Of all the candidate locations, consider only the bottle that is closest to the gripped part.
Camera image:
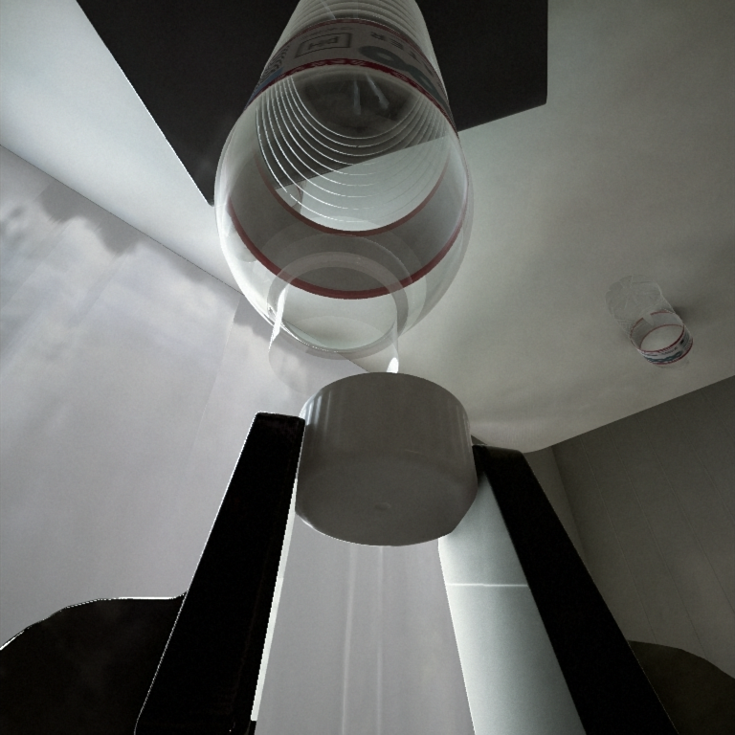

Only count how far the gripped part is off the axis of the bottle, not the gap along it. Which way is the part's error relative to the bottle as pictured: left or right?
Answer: Right
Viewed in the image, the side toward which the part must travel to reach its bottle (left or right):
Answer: Left
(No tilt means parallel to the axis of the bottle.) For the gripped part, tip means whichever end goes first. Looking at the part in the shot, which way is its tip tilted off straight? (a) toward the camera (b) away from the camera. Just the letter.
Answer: b
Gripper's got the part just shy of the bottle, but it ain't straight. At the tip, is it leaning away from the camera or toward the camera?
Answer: Away
